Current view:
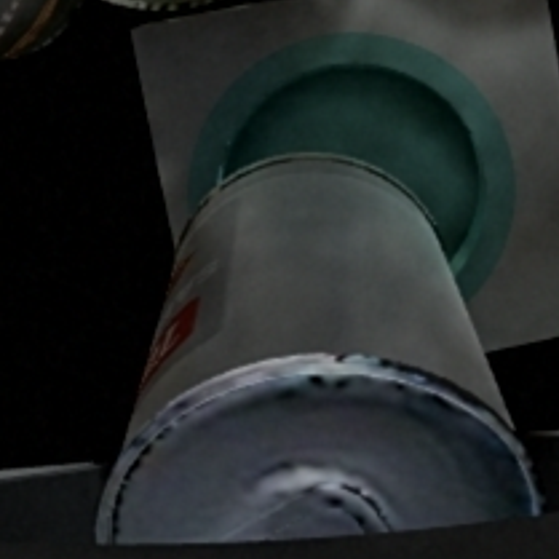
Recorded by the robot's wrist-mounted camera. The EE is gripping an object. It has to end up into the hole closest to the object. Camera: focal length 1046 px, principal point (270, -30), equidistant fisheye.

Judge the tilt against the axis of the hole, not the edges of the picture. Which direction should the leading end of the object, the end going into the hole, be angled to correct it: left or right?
right
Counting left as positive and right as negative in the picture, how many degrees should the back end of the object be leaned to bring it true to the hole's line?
2°
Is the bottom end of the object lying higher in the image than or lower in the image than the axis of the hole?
Lower
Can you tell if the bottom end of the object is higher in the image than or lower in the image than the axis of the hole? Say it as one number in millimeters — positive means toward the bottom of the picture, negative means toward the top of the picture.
+11
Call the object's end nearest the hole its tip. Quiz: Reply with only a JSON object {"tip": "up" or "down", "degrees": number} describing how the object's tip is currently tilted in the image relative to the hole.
{"tip": "up", "degrees": 5}
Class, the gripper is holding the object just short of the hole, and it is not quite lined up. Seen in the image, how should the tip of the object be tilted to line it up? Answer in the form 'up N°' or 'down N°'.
down 5°
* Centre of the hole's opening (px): (352, 197)
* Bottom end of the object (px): (309, 284)
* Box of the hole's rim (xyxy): [216, 62, 486, 324]
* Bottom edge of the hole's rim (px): (350, 324)
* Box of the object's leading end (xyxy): [172, 153, 446, 403]
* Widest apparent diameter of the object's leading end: 275 px
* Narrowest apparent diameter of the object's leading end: 250 px
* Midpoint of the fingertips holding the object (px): (321, 500)
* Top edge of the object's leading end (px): (310, 152)
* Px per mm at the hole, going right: 4.6
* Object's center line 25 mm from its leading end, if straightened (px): (307, 327)
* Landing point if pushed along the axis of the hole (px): (311, 243)
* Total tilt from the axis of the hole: 5 deg
